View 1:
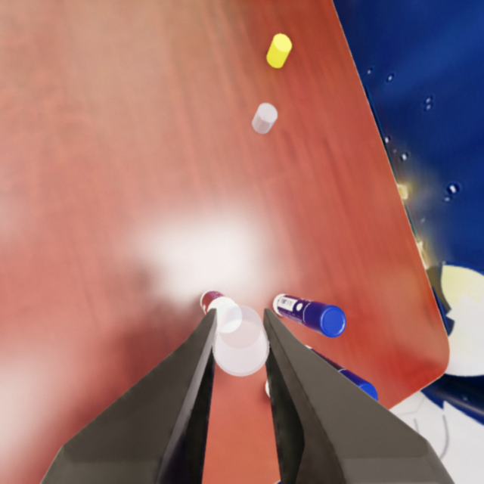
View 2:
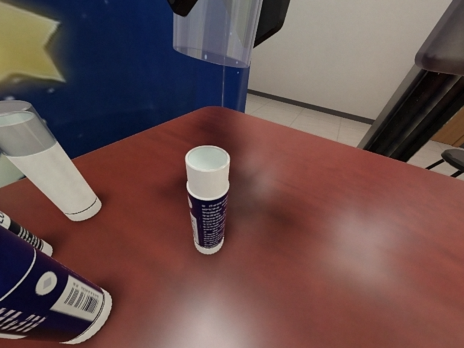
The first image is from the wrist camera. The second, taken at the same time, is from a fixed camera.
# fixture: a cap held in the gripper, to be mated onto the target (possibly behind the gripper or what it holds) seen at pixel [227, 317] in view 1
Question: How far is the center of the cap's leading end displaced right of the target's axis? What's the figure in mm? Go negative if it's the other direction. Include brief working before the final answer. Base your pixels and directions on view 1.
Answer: Leading end at (240, 327), target at (227, 317)
Gap along the axis ≈ 41.1 mm
Pushed straight on, it lands at (226, 314)
Its miss has a component of 1.3 px left
Scale that way ≈ 1.36 px/mm
Offset = 1.3 / 1.36 = 1.0 mm
Final answer: -1.0
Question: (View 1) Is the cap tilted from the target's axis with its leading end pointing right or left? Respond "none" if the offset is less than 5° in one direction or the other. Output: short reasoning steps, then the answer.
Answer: Leading end at (240, 327)
20 mm back along its center line: (240, 343)
If it were straight, that would be at (250, 338)
The difference has a component of 9.4 px left
At about 2.09 px/mm, that's 9.4 / 2.09 = 4.5 mm
Its rear end leans asin(4.5 / 20) = 13° that way, so its leading end points right
Final answer: right
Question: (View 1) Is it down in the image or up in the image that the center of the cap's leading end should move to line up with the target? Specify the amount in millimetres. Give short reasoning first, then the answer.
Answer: Leading end at (240, 327), target at (227, 317)
Gap along the axis ≈ 41.1 mm
Pushed straight on, it lands at (226, 314)
Its miss has a component of 3.1 px up in the image
Scale that way ≈ 1.43 px/mm
Offset = 3.1 / 1.43 = 2.2 mm
Final answer: down, 2.2 mm
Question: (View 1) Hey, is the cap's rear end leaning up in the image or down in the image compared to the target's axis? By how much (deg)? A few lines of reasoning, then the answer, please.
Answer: Leading end at (240, 327)
20 mm back along its center line: (240, 343)
If it were straight, that would be at (250, 338)
The difference has a component of 4.6 px down in the image
At about 2.27 px/mm, that's 4.6 / 2.27 = 2.0 mm
Its rear end leans asin(2.0 / 20) = 6° that way, so its leading end points up in the image
Final answer: down, 6°
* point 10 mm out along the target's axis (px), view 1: (230, 319)
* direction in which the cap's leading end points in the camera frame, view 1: [-0.03, 0.02, 1.00]
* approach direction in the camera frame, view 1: [-0.25, 0.12, 0.96]
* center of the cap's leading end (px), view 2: (212, 58)
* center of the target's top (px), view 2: (207, 156)
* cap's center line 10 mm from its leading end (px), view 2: (217, 19)
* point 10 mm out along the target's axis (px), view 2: (207, 139)
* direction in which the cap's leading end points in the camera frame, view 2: [-0.19, 0.87, 0.46]
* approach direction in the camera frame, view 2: [-0.09, 0.75, 0.66]
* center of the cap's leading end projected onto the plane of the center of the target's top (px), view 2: (212, 158)
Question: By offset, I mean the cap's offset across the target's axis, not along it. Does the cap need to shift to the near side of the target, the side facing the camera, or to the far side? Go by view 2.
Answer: far
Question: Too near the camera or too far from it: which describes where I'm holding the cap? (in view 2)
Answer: Too near the camera.
